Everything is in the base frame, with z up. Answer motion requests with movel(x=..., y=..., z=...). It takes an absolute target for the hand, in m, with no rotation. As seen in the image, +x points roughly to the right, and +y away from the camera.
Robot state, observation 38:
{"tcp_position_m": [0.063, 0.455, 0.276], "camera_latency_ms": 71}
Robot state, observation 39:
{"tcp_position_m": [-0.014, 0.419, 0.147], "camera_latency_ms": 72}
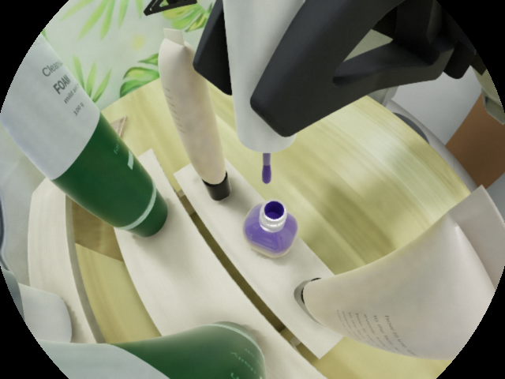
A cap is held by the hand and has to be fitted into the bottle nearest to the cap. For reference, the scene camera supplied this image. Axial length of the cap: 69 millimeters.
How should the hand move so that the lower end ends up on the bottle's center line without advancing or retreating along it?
movel(x=-0.009, y=0.412, z=0.147)

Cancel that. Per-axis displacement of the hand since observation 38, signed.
[-0.077, -0.036, -0.129]

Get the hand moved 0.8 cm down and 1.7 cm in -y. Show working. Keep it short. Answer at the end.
Now at [-0.014, 0.419, 0.147]
Move by [0.000, -0.017, -0.008]
x: -0.014 + 0.000 = -0.014
y: 0.419 - 0.017 = 0.402
z: 0.147 - 0.008 = 0.139
Answer: movel(x=-0.014, y=0.402, z=0.139)
